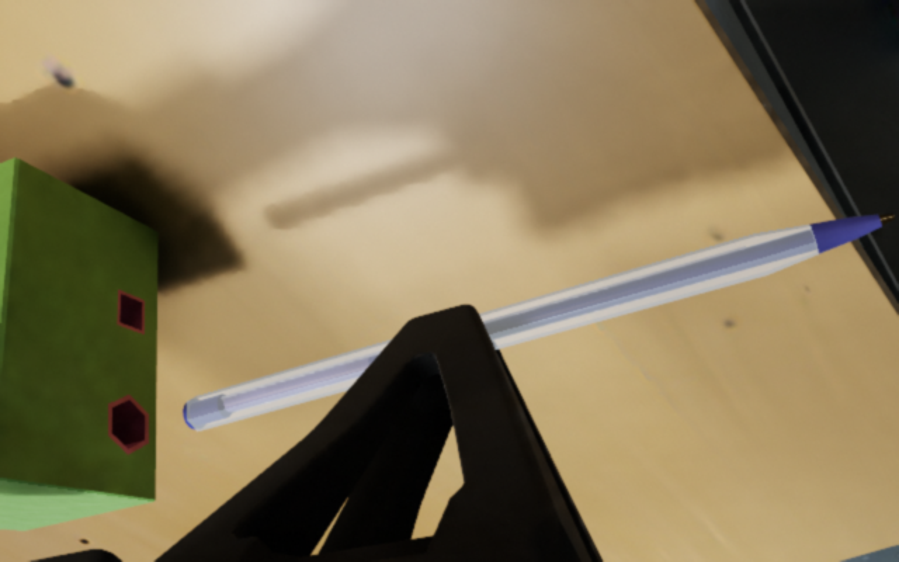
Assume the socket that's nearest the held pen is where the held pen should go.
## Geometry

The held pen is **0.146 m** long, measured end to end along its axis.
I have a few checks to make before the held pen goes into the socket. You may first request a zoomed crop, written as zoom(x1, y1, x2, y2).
zoom(10, 252, 320, 562)
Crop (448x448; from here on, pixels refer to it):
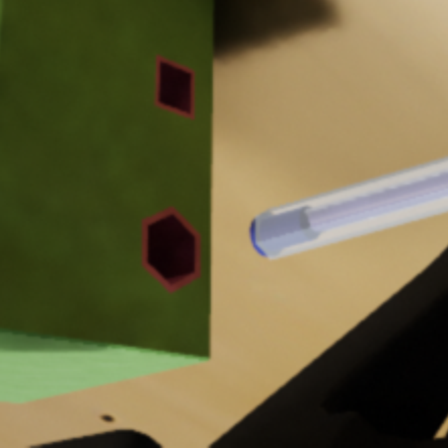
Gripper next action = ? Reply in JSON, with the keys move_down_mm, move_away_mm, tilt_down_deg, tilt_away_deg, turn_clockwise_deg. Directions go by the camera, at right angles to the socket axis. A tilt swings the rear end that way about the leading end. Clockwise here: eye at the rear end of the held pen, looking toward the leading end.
{"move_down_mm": -2.0, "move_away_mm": -1.8, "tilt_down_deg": 1, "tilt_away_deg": 0, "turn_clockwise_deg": 0}
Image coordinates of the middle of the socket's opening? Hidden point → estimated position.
(171, 249)
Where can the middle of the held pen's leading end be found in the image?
(262, 238)
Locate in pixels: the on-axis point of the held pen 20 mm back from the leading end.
(370, 208)
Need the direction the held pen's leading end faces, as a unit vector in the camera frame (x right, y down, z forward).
[-0.90, 0.28, 0.33]
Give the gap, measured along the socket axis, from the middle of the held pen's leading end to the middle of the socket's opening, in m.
0.016 m
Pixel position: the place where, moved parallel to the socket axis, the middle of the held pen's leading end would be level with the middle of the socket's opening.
(182, 259)
